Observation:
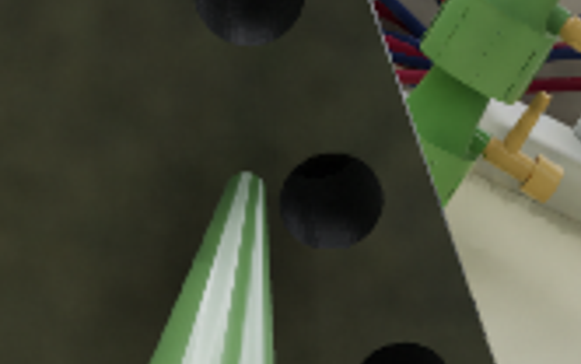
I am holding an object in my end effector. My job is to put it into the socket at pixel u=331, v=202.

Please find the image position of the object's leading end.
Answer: [246, 184]
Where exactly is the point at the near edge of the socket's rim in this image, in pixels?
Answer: [324, 153]
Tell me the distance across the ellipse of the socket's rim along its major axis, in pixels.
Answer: 105 px
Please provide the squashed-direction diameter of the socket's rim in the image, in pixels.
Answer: 96 px
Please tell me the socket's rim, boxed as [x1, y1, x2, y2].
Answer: [279, 152, 383, 250]
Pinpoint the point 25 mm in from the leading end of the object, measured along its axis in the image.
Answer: [217, 341]
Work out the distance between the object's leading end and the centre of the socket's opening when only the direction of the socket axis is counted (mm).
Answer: 2.3 mm
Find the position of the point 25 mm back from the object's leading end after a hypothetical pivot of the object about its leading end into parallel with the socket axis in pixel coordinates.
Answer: [255, 298]
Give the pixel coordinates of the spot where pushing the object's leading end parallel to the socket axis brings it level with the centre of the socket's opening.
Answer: [246, 176]
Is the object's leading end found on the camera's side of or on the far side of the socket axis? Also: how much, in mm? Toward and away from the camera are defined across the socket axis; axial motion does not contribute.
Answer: Camera's side, 4.1 mm
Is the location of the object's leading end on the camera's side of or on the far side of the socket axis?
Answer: Camera's side
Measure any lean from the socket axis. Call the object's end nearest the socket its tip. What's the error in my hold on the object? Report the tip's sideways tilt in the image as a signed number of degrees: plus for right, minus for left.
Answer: 8°
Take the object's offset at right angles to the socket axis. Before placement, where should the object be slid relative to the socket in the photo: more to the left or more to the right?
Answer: It should be slid more to the right.
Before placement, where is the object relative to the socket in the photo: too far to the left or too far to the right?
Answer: It's too far to the left.
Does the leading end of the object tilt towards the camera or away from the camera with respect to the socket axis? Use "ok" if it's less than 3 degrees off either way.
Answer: Towards
